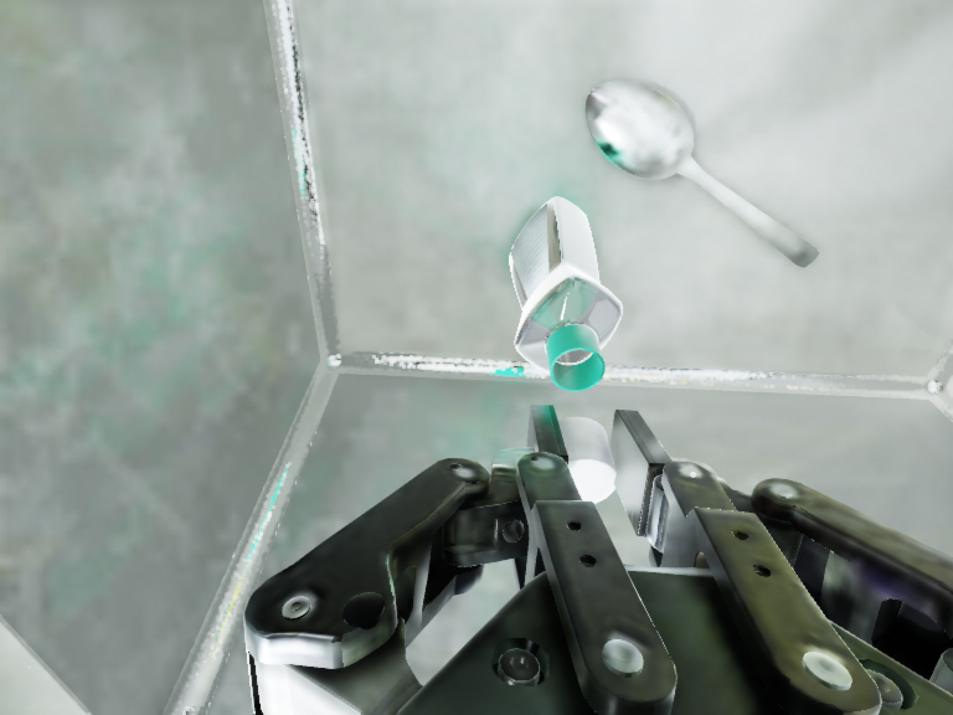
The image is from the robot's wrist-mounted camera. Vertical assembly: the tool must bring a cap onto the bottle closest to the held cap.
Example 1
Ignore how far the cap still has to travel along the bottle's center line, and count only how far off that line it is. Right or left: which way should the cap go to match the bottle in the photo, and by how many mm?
Right, 6.8 mm
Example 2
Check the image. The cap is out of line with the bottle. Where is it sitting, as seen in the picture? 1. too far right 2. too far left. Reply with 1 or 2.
2
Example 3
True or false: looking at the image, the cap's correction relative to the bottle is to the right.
True
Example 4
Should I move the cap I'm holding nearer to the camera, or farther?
I should move it nearer.
